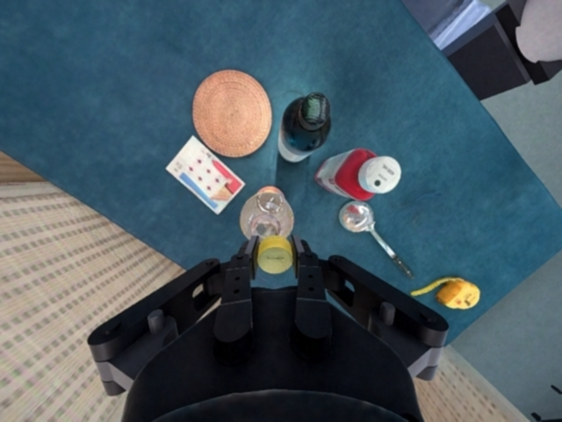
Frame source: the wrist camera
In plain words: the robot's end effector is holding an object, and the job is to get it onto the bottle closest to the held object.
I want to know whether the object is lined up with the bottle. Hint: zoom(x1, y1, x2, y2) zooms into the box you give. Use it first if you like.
zoom(230, 190, 330, 290)
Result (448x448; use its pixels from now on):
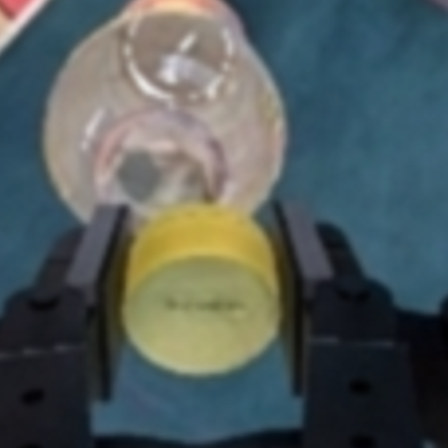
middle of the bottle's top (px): (155, 195)
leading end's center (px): (201, 262)
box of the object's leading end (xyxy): [130, 201, 272, 317]
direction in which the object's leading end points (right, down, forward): [-0.04, -0.43, 0.90]
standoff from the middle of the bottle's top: 5.3 mm
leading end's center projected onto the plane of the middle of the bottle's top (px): (201, 251)
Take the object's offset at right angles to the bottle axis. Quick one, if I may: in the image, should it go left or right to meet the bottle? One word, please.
left
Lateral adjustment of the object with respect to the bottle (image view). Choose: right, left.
Left
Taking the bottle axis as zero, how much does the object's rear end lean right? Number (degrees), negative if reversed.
1
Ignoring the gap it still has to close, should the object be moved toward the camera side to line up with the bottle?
Yes
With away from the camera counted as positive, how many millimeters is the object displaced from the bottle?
12.2 mm
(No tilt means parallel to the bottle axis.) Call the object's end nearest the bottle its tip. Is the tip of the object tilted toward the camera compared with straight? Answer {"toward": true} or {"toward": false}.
{"toward": true}
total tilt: 13°
